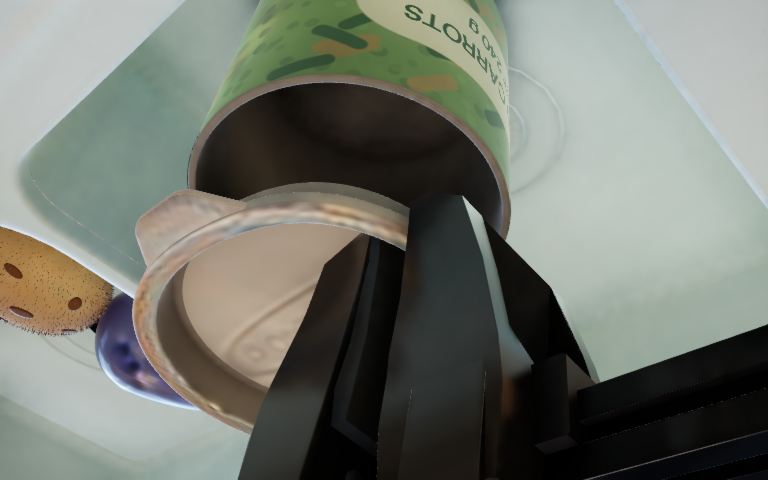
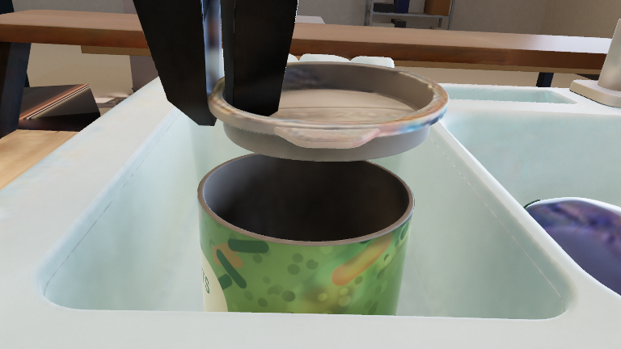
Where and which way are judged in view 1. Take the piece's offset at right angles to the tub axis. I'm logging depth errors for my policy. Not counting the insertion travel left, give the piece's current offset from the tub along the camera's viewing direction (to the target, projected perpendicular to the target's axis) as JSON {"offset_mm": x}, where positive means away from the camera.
{"offset_mm": 5.6}
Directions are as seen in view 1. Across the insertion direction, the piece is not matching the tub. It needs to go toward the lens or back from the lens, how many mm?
Toward the lens, 5.6 mm.
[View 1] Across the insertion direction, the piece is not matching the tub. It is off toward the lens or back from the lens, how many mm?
Back from the lens, 5.6 mm.
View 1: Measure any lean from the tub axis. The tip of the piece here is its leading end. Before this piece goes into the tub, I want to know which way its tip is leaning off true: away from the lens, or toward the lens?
Away from the lens
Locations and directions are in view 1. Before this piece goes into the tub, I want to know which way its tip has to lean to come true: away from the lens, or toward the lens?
Toward the lens
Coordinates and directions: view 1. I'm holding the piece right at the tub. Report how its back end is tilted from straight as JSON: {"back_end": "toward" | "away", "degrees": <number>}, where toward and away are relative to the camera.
{"back_end": "toward", "degrees": 4}
